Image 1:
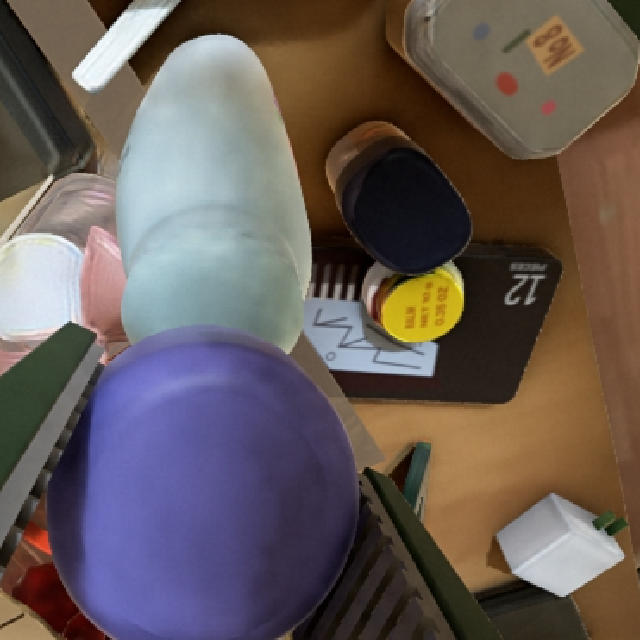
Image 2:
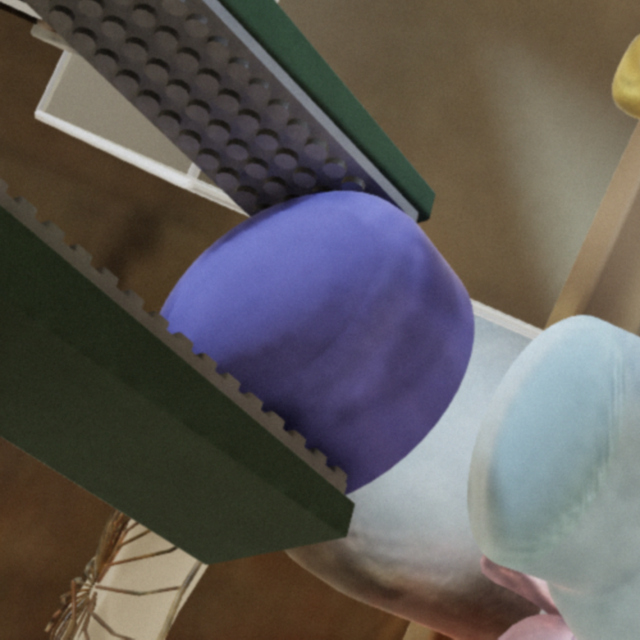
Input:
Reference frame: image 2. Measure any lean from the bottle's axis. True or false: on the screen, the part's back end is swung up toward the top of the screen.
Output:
True
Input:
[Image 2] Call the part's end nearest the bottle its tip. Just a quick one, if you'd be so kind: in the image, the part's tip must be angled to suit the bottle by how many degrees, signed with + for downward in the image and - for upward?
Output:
-20°
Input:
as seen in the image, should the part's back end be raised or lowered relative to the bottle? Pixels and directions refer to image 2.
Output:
it should be lowered.
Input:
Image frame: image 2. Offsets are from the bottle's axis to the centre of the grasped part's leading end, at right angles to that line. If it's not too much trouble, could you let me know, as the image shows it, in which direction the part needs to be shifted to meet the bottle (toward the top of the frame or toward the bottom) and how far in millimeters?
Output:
Toward the top of the frame, 2 mm
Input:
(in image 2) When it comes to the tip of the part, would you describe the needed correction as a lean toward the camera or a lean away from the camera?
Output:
Toward
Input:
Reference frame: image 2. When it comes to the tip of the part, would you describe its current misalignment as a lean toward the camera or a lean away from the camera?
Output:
Away
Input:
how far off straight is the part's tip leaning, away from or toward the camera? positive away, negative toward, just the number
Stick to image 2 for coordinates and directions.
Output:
+19°
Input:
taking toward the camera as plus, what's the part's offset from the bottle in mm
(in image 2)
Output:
-3 mm
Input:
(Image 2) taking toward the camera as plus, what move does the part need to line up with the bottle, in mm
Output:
+3 mm
